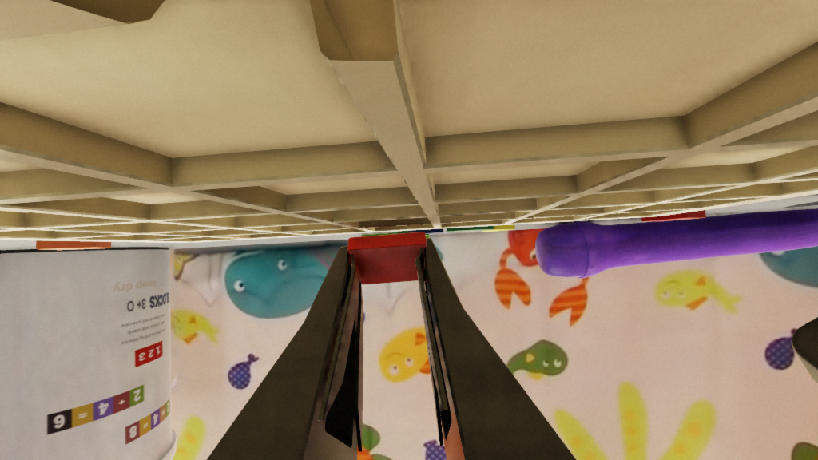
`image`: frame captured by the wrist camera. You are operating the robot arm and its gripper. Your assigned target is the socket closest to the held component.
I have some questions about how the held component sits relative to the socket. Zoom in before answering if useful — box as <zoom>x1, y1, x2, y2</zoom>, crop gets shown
<zoom>290, 170, 460, 340</zoom>
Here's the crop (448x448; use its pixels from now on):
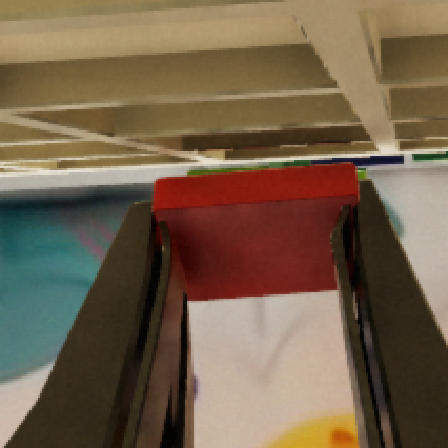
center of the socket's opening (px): (260, 139)
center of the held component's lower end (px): (264, 221)
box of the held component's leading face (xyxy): [152, 160, 360, 272]
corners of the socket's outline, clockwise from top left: (123, 138), (361, 124), (371, 140), (181, 151)
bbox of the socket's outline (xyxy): [123, 124, 371, 151]
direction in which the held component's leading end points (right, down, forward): [-0.05, -0.82, 0.58]
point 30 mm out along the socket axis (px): (272, 384)
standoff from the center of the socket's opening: 10.2 mm
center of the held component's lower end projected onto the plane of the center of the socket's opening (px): (261, 145)
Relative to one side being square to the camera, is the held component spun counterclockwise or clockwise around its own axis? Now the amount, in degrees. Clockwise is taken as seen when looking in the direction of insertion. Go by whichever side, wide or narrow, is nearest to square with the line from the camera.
counterclockwise, 5°
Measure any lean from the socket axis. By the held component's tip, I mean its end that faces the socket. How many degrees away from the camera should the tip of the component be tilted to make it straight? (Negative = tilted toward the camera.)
-32°
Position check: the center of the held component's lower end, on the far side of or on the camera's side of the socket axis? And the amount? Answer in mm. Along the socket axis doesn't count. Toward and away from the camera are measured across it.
Unclear from this view: probably between 1.0 mm to the camera's side and 14.0 mm to the far side. A closer look or another angle would help.
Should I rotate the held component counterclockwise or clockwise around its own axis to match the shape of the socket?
counterclockwise
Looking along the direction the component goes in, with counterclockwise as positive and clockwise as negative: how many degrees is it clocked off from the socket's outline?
-4°
